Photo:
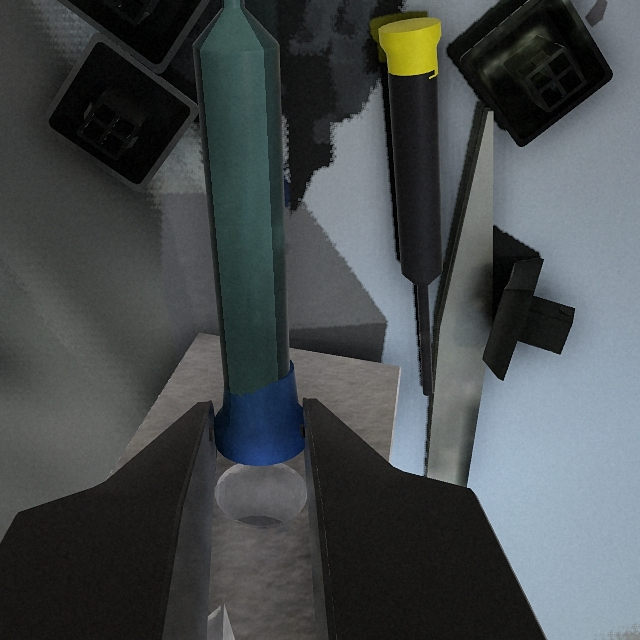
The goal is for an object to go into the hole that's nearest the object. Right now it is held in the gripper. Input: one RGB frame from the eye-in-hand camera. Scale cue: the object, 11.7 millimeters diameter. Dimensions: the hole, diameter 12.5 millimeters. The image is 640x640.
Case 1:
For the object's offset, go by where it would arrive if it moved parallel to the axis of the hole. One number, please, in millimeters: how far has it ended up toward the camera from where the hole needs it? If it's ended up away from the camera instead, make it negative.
+1.6 mm

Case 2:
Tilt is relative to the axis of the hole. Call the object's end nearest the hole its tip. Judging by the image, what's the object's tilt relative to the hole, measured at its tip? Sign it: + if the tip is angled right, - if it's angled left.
5.4°

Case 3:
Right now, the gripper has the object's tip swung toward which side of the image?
Right
